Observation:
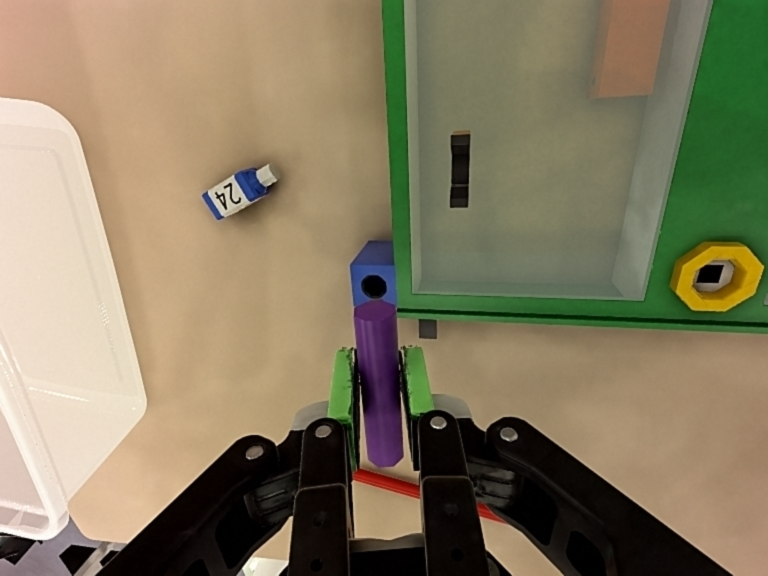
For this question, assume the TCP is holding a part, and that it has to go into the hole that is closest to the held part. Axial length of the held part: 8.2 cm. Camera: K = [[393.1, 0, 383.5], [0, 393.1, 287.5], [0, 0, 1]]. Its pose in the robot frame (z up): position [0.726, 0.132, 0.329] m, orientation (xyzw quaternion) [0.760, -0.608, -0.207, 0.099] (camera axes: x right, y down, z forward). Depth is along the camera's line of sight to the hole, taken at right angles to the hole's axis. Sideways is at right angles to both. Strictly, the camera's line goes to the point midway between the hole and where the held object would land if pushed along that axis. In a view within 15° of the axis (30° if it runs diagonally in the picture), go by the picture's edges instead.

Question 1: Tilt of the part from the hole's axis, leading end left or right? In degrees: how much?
Left, 12 degrees

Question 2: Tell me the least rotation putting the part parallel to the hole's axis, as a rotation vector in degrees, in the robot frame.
[-13, -3, 0]

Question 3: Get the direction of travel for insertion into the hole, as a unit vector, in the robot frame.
[0.00, 0.00, -1.00]

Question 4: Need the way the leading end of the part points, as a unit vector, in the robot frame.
[-0.05, 0.23, -0.97]

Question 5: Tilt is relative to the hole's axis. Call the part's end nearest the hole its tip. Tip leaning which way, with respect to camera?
Away from the camera.

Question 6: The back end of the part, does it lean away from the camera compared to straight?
No

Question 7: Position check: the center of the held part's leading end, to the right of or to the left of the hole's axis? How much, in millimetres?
Right, 5.8 mm

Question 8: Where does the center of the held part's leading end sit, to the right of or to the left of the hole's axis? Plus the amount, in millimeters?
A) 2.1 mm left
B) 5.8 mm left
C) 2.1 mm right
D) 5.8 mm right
D
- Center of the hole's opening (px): (373, 286)
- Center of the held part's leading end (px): (376, 303)
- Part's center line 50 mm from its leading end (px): (378, 353)
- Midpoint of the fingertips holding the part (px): (379, 371)
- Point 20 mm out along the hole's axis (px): (366, 301)
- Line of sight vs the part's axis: 26 degrees
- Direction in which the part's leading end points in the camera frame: [-0.04, -0.40, 0.91]
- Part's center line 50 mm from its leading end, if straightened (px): (352, 353)
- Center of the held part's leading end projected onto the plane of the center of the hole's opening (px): (382, 290)
